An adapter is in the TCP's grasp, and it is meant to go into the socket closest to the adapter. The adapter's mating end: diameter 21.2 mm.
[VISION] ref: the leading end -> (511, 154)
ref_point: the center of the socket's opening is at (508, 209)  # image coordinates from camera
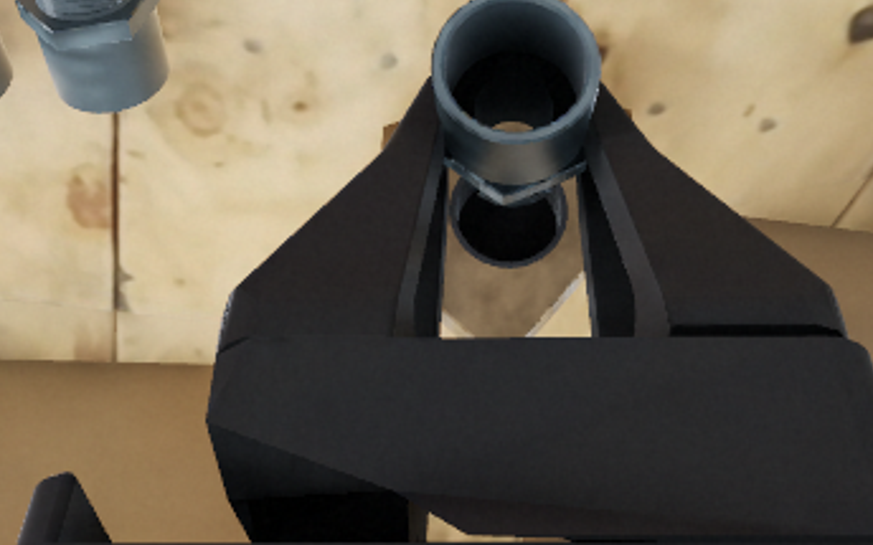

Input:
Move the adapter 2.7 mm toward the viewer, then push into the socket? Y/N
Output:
Yes. It's already straight, so go ahead.

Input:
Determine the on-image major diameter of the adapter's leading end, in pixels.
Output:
110

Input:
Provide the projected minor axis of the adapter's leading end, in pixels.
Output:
103

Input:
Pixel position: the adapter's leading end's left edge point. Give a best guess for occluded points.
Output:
(457, 150)

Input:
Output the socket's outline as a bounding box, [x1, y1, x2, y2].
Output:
[455, 159, 561, 261]

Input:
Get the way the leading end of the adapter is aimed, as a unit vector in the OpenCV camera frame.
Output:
[0.03, 0.37, 0.93]

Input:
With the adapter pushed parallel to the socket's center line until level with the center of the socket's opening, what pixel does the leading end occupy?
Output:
(508, 197)

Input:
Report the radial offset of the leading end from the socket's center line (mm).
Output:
2.7
